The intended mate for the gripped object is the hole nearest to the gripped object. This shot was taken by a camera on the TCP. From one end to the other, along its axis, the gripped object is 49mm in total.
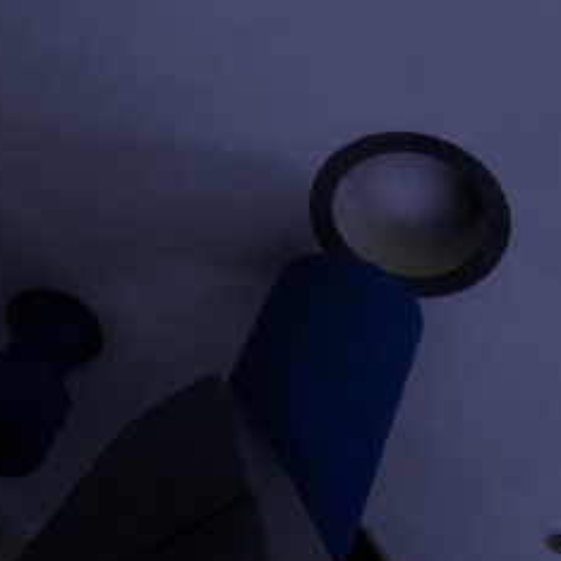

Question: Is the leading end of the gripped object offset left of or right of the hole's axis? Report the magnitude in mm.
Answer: left, 3.5 mm
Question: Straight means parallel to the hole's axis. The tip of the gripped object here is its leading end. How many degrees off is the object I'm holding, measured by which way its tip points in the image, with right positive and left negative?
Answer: 4°
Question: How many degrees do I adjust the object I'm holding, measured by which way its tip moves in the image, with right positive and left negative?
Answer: -4°
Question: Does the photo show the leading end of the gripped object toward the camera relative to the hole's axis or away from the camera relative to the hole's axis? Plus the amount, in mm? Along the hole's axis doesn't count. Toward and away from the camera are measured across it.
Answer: away, 4.0 mm
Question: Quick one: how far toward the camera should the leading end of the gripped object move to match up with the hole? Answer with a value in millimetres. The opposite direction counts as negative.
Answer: +4.0
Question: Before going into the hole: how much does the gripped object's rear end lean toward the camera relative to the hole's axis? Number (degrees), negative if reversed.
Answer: -8
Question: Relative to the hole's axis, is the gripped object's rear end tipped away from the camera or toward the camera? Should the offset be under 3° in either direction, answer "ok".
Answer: away
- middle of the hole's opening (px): (408, 218)
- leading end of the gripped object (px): (348, 306)
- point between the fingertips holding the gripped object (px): (264, 477)
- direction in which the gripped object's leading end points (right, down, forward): [0.26, -0.64, 0.72]
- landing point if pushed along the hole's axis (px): (369, 238)
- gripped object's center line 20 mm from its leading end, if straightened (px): (304, 449)
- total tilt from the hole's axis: 9°
